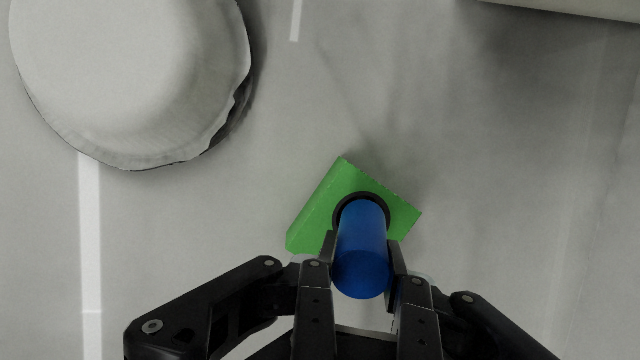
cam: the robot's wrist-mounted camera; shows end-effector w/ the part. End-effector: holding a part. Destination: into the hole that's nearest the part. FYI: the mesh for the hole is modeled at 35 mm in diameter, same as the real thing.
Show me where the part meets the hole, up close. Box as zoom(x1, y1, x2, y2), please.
zoom(300, 160, 430, 290)
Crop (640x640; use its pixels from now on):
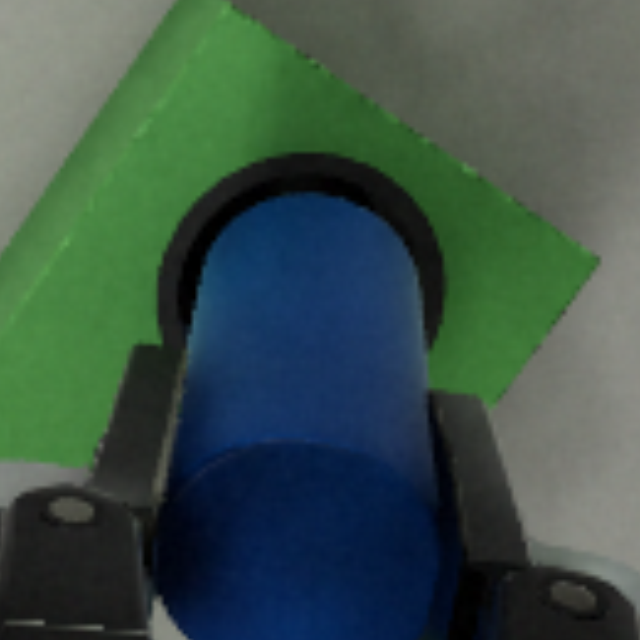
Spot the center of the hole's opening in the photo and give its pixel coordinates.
[301, 296]
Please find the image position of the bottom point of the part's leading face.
[306, 385]
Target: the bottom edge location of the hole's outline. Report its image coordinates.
[299, 414]
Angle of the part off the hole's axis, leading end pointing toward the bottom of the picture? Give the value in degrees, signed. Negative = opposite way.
-9
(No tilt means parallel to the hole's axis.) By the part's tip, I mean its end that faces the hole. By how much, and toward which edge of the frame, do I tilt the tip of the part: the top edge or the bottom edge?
9° toward the bottom edge
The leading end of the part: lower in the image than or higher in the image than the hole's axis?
Higher
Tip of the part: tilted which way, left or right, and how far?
14° to the right
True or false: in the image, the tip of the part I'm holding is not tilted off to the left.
True
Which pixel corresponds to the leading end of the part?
[309, 290]
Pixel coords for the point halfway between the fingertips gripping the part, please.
[298, 442]
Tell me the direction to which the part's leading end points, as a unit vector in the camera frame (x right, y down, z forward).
[0.15, -0.33, 0.93]
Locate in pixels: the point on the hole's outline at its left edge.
[177, 299]
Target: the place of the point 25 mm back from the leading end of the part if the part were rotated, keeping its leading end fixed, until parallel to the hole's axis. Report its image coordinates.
[355, 353]
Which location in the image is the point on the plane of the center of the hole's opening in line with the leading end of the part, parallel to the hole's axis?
[302, 281]
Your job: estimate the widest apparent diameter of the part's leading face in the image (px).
218
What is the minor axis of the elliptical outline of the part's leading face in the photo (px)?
193
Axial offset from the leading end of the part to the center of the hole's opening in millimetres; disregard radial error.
4.3 mm
